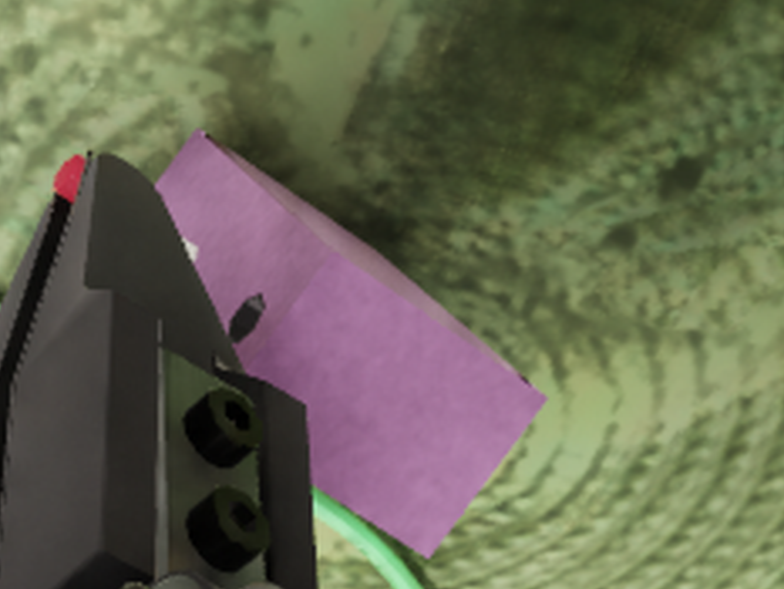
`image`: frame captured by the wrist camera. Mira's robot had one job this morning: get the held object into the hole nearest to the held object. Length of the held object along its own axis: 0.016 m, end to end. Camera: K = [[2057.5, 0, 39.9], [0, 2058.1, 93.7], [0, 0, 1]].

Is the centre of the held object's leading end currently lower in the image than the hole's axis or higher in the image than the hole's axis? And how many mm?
1.8 mm higher
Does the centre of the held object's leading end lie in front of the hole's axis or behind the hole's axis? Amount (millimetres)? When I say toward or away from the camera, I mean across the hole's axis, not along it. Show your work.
Leading end at [190, 259], hole at [245, 318]
Gap along the axis ≈ 6.3 mm
Pushed straight in, it lands at [240, 292]
Its miss has a component of 18.7 px away from the viewer
Scale that way ≈ 4.49 px/mm
Offset = 18.7 / 4.49 = 4.2 mm
Answer: 4.2 mm behind
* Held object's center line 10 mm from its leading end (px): [109, 204]
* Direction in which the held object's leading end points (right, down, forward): [0.78, 0.55, 0.29]
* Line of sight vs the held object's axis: 67 deg
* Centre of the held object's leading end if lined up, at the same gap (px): [194, 285]
